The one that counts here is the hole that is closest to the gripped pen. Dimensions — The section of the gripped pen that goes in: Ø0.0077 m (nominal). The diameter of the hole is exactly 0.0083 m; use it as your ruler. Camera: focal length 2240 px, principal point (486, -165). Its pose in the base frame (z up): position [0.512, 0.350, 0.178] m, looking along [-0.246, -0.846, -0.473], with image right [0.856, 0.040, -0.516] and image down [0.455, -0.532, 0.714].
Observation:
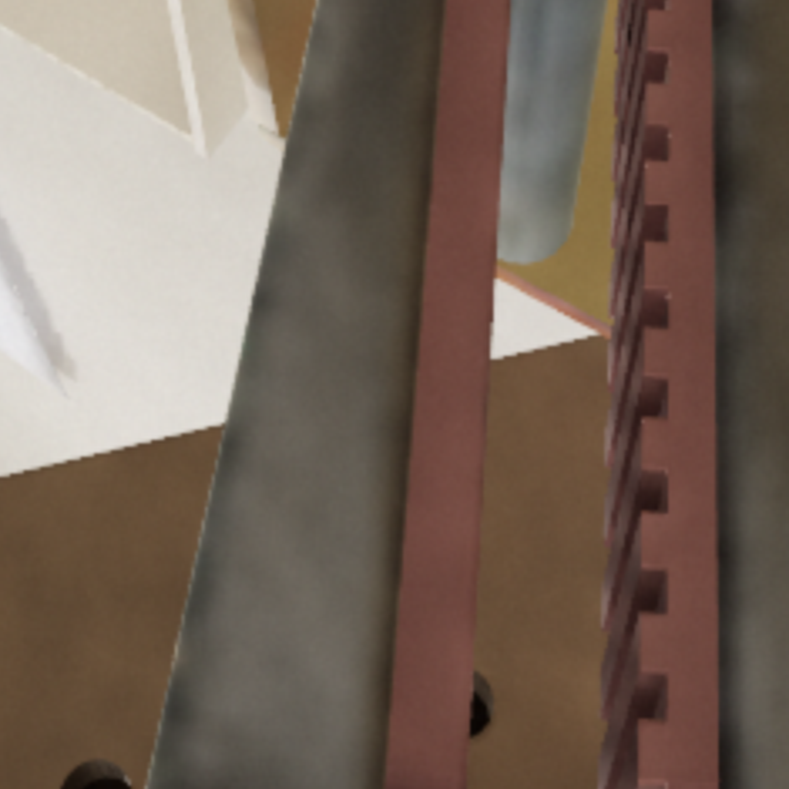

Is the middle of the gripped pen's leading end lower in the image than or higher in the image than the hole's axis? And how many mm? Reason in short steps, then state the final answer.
Leading end at (519, 223), hole at (458, 702)
Gap along the axis ≈ 125.4 mm
Pushed straight in, it lands at (465, 624)
Its miss has a component of 78.6 px up in the image
Scale that way ≈ 8.73 px/mm
Offset = 78.6 / 8.73 = 9.0 mm
=> 9.0 mm higher
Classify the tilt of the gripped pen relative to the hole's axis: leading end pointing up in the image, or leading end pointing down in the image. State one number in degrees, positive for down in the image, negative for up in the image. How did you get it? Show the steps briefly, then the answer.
Leading end at (519, 223)
20 mm back along its center line: (536, 73)
If it were straight, that would be at (534, 106)
The difference has a component of 33.6 px up in the image
At about 13.75 px/mm, that's 33.6 / 13.75 = 2.4 mm
Its tail end leans asin(2.4 / 20) = 7° that way, so its leading end points down in the image
=> +7
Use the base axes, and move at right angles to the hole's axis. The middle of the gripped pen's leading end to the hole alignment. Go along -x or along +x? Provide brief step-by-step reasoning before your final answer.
Move right ≈ -0.7 mm, along [0.86, 0.00, -0.52]
Move down in the image ≈ 9.0 mm, along [0.52, 0.00, 0.86]
x: -0.7 × 0.86 + 9.0 × 0.52 = 4.1 mm
=> +x
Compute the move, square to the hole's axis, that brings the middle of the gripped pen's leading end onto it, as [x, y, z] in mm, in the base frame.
[4.0, 0.0, 8.1]
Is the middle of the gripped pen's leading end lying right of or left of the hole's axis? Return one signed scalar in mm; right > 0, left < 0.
+0.7
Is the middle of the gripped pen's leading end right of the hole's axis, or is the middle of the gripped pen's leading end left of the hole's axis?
Right
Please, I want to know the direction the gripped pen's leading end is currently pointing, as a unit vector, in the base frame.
[0.06, -0.99, 0.11]
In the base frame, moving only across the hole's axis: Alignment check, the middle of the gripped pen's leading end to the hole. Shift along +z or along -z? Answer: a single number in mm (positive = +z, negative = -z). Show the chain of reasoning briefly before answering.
Move right ≈ -0.7 mm, along [0.86, 0.00, -0.52]
Move down in the image ≈ 9.0 mm, along [0.52, 0.00, 0.86]
z: -0.7 × -0.52 + 9.0 × 0.86 = 8.1 mm
=> +8.1
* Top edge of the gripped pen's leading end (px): (518, 177)
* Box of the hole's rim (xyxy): [422, 665, 494, 740]
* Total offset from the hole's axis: 9.0 mm
